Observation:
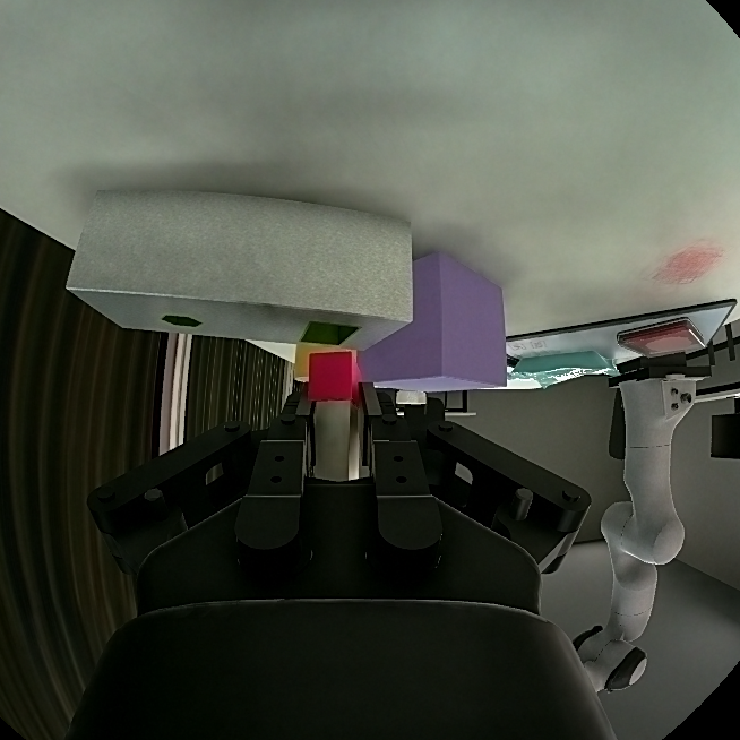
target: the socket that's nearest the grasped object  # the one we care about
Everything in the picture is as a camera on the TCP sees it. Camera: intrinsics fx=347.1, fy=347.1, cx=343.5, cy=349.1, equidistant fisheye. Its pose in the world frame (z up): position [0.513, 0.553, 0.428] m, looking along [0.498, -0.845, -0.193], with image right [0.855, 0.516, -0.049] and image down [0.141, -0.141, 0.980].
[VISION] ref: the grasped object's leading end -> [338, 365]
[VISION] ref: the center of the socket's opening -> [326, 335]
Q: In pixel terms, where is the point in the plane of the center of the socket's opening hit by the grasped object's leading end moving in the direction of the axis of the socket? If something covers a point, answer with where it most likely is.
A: [339, 330]
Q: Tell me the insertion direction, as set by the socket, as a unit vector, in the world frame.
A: [0.00, 0.00, -1.00]
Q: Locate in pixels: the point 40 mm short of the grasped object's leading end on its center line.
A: [338, 455]
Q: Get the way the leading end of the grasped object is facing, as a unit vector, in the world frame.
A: [0.03, -0.15, -0.99]
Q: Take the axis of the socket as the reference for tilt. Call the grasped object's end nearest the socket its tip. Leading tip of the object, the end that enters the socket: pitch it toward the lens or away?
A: Toward the lens
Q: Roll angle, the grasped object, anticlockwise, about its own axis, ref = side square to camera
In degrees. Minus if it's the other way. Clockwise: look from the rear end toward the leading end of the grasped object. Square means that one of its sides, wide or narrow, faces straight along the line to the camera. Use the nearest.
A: 10
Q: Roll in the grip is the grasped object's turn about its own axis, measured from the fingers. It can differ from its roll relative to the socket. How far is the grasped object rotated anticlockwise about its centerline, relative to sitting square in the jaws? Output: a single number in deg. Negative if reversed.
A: 10
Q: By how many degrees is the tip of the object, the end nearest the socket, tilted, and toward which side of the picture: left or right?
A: 3° to the left
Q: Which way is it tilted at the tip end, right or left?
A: left
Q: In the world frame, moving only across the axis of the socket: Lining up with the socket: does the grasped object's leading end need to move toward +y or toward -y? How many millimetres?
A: -y, 12.7 mm
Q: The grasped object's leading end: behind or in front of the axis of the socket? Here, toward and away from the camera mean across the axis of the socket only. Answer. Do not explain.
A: in front
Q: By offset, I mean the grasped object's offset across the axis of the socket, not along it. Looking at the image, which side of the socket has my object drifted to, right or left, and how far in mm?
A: Right, 6.0 mm
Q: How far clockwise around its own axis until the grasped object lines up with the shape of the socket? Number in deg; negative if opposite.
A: 23
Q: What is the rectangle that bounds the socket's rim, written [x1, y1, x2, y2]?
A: [300, 322, 359, 345]
